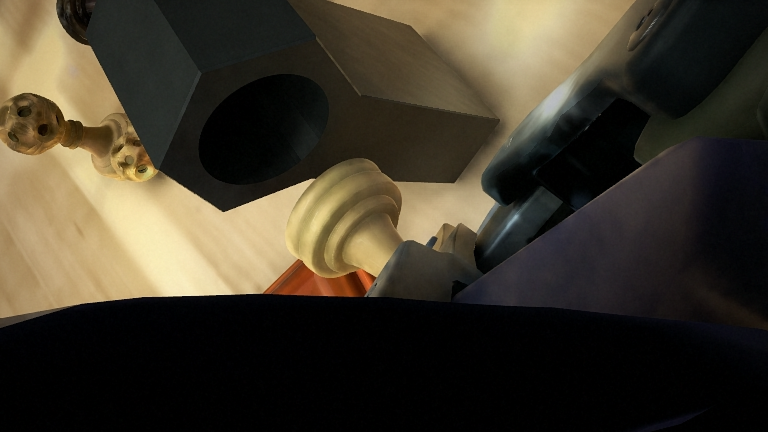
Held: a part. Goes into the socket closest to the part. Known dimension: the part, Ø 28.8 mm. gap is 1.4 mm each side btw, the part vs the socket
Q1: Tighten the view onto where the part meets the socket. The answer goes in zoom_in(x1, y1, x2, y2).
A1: zoom_in(80, 0, 440, 360)
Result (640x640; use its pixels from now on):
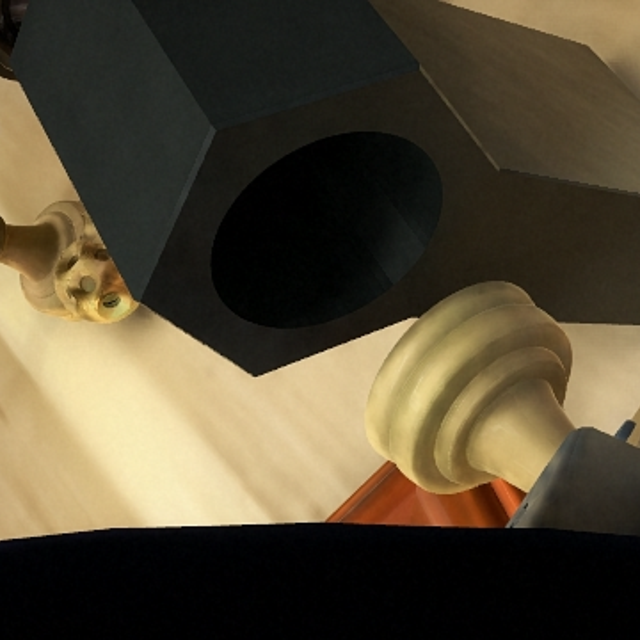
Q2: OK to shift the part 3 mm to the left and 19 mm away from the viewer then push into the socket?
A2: Not yet. That move goes the wrong way. Swing the part's tail end 11° to the left, pivoting on its leading end. Move the part 3 mm to the left and 19 mm toward the viewer. Then push it straight in.
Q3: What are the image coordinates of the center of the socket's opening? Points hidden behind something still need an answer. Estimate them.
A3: (331, 235)
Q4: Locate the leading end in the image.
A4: (451, 371)
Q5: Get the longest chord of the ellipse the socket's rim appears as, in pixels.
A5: 253 px
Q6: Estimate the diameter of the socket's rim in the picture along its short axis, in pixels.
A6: 168 px
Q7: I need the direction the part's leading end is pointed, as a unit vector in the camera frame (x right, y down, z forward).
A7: [-0.66, -0.57, 0.49]
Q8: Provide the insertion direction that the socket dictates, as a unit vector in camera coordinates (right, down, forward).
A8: [-0.51, -0.70, 0.50]
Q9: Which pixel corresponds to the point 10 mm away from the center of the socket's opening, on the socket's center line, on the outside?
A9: (367, 287)
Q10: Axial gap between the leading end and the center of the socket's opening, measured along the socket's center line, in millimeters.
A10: 15 mm
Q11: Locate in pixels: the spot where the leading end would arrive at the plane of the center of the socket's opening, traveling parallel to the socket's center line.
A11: (400, 298)
